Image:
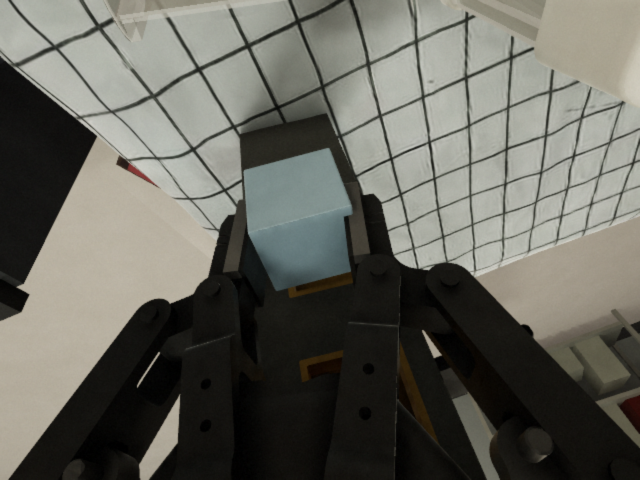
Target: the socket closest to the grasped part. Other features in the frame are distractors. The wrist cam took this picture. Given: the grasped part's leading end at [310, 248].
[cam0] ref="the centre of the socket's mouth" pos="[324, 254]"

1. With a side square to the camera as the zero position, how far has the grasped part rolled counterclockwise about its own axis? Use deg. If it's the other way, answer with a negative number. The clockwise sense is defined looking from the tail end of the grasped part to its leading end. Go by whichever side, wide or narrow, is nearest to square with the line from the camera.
-3
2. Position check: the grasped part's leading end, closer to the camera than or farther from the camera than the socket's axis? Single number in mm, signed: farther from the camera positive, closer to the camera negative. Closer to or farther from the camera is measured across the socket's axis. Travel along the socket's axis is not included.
-19.9
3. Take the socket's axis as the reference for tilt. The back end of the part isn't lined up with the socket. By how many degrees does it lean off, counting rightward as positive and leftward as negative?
-2°
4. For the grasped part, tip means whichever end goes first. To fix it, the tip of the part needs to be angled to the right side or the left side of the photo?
It needs to be angled to the left side.
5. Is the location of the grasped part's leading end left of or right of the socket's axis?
left
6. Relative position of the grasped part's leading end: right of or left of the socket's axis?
left
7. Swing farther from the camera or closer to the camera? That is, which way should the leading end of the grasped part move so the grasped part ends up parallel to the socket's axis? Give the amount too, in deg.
1° closer
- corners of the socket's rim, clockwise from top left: [285, 237], [349, 222], [368, 274], [294, 291]
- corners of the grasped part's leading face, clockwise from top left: [268, 229], [340, 210], [361, 269], [275, 292]
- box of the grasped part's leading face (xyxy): [268, 210, 361, 292]
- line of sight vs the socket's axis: 41°
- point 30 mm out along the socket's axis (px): [315, 213]
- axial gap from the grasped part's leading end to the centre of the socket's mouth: 29.1 mm
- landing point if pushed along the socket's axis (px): [320, 286]
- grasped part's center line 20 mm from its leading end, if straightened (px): [302, 214]
